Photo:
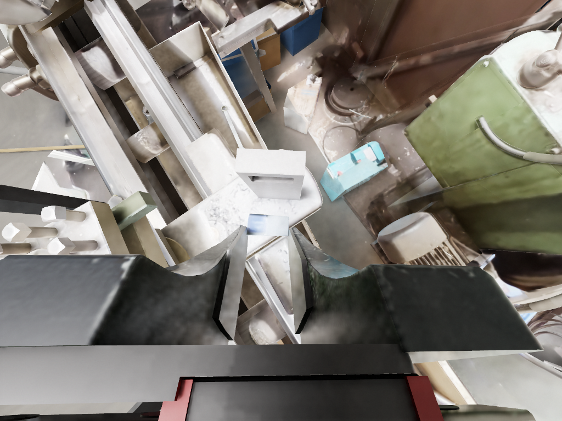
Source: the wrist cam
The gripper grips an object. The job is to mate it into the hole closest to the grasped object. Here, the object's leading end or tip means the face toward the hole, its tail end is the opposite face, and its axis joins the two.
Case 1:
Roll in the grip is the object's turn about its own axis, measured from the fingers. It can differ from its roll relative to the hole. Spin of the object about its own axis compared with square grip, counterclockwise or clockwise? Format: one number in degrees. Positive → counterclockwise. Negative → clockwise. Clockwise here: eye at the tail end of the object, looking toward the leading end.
-1

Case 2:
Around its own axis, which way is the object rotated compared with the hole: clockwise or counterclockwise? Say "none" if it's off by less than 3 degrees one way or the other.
Clockwise

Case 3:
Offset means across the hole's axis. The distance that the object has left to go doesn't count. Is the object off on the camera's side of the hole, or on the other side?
the other side

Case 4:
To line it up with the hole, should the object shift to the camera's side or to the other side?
the camera's side

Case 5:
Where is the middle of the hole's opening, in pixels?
(271, 179)

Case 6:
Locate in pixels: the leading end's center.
(268, 215)

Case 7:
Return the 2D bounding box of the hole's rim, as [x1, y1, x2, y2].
[247, 175, 293, 183]

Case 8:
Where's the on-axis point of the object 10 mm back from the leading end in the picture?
(267, 228)

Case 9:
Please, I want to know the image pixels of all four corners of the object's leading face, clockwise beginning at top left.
(248, 213), (289, 216), (287, 217), (249, 214)

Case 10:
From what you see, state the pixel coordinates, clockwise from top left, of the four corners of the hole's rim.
(247, 175), (293, 177), (293, 183), (251, 181)

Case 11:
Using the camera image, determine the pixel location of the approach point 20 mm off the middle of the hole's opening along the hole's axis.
(269, 208)

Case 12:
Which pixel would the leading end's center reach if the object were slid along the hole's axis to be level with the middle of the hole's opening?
(271, 183)
